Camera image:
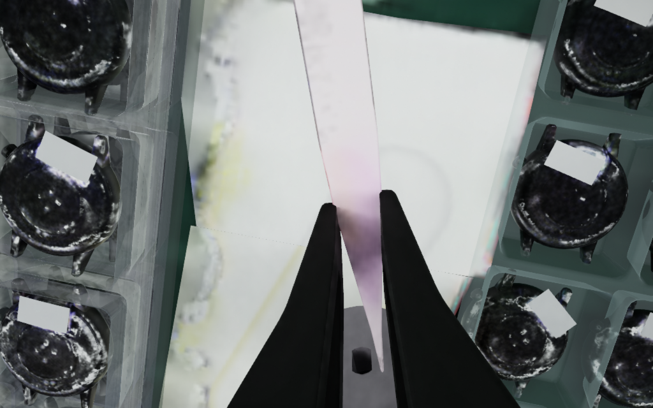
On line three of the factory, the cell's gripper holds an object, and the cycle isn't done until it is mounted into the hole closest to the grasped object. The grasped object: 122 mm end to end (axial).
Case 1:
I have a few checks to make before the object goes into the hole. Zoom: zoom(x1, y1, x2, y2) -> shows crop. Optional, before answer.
zoom(320, 278, 450, 408)
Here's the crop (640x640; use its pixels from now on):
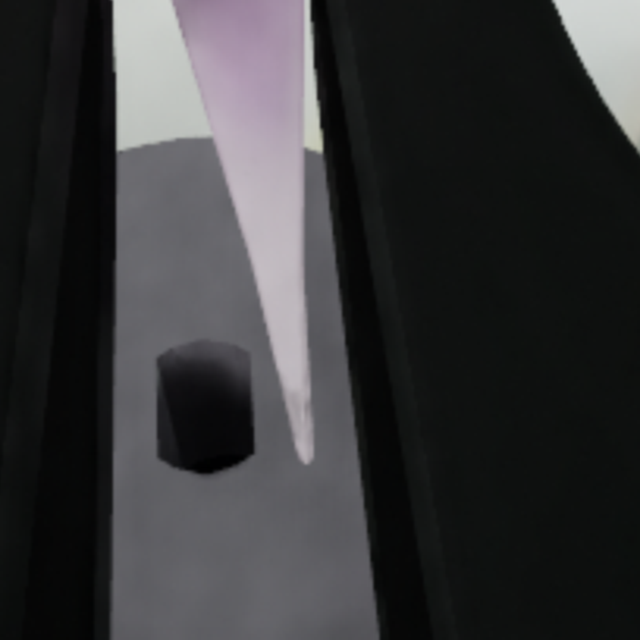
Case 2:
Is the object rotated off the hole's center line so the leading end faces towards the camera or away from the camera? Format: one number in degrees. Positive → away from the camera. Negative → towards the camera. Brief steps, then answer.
If it were straight, the object would be seen about 26° from end-on
It's seen about 30° from end-on
Its tail end leans 30 - 26 = 4° away from the camera, so its leading end points towards the camera
Answer: -4
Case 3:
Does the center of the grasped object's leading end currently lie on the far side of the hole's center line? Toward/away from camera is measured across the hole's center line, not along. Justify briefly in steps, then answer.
Leading end at (304, 421), hole at (204, 405)
Gap along the axis ≈ 9.6 mm
Pushed straight in, it lands at (314, 486)
Its miss has a component of 99.3 px towards the camera
Scale that way ≈ 13.8 px/mm
Offset = 99.3 / 13.8 = 7.2 mm
Answer: No
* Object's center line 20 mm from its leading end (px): (278, 249)
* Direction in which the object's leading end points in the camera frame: [0.15, 0.73, 0.67]
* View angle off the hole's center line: 27°
